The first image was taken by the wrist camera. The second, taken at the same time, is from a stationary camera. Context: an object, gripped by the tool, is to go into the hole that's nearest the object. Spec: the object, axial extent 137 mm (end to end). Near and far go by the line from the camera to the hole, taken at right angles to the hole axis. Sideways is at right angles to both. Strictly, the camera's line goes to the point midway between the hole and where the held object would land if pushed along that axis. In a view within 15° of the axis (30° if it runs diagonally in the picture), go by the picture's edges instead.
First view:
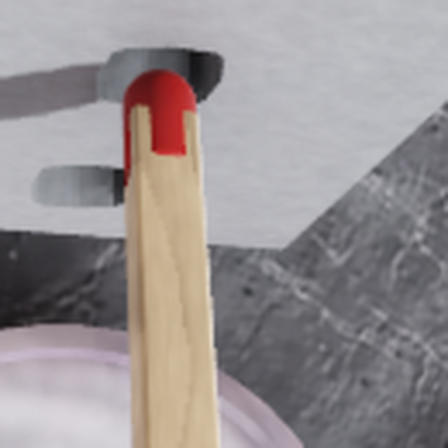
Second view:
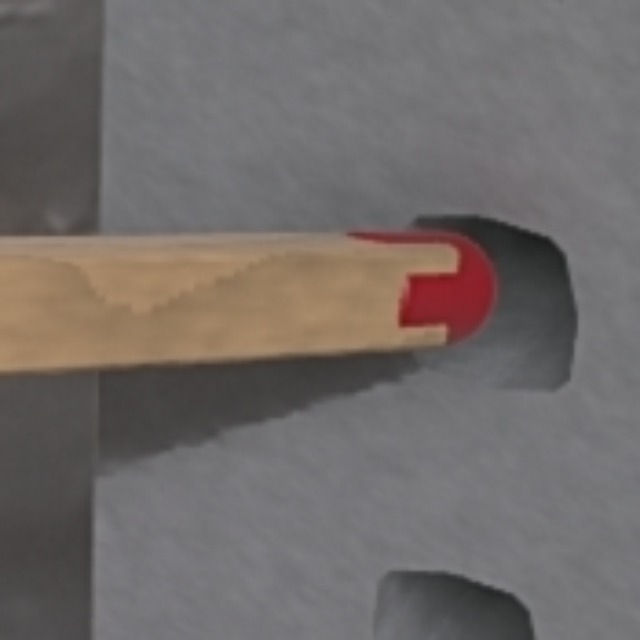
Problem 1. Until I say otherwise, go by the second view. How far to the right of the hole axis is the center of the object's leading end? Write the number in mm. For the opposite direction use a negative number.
-1.7
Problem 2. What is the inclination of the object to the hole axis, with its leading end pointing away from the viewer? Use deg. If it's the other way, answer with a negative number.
16
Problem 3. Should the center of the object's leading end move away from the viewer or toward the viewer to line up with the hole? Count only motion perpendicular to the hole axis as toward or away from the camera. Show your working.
The second view: leading end at [466, 287], hole at [486, 304]
The first view: leading end at [157, 83], hole at [159, 77]
Let g be the gap along the axis, d the offset away from the second view's camera, and s the offset to the right in the second view
s ≈ -1.7 mm
In the second view it looks 0.1 mm out along the axis: 0.61 g + 0.79 d = 0.1
In the first view it looks 0.5 mm out along the axis: 0.9 g + 0.27 d + 0.34 s = 0.5
Solving: g = 1.5 mm, d = -1.0 mm
Answer: Away
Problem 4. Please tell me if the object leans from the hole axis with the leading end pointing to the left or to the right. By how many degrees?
Right, 20 degrees
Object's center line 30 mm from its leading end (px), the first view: [168, 311]
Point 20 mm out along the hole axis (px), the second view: [349, 455]
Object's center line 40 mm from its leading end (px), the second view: [111, 301]
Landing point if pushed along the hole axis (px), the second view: [476, 276]
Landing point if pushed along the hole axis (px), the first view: [157, 68]
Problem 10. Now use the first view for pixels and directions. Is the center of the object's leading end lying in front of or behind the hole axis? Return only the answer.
In front
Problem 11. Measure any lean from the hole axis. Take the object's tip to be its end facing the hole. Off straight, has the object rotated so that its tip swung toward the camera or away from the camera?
Away from the camera
